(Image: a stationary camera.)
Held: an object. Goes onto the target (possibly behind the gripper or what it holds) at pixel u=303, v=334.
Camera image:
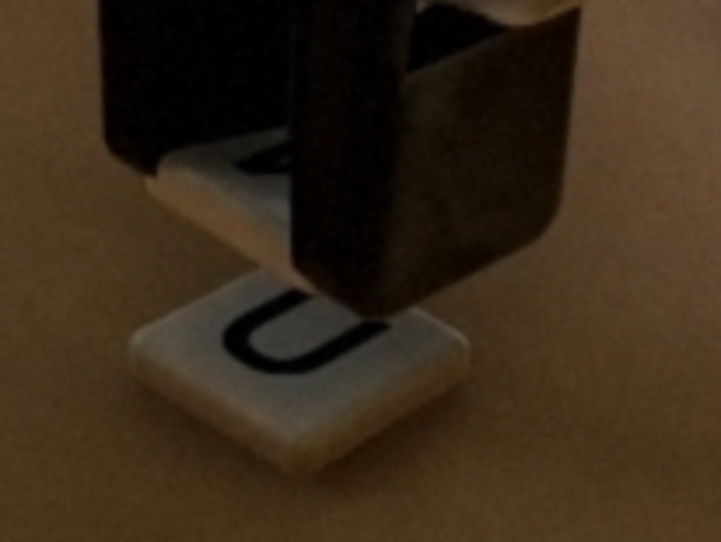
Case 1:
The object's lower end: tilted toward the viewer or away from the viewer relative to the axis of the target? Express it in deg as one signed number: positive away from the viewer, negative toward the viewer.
-7

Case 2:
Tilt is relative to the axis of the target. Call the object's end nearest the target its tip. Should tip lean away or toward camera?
away

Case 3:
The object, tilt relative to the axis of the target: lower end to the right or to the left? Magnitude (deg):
9 degrees left

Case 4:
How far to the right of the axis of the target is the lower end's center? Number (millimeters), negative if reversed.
0.7

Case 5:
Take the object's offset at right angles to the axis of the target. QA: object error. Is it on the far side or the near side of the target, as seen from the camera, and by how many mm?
Far side, 3.5 mm

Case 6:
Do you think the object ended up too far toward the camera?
No

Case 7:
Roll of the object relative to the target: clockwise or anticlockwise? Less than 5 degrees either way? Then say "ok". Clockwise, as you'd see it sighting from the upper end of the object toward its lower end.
ok

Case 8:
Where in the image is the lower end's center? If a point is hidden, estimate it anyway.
[316, 223]

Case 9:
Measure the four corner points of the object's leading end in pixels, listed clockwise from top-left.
[135, 192], [321, 154], [488, 252], [310, 303]

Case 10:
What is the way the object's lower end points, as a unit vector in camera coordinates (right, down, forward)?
[-0.27, 0.88, 0.39]

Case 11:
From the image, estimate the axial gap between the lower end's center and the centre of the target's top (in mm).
8.0

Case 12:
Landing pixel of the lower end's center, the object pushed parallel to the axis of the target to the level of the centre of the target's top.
[314, 308]
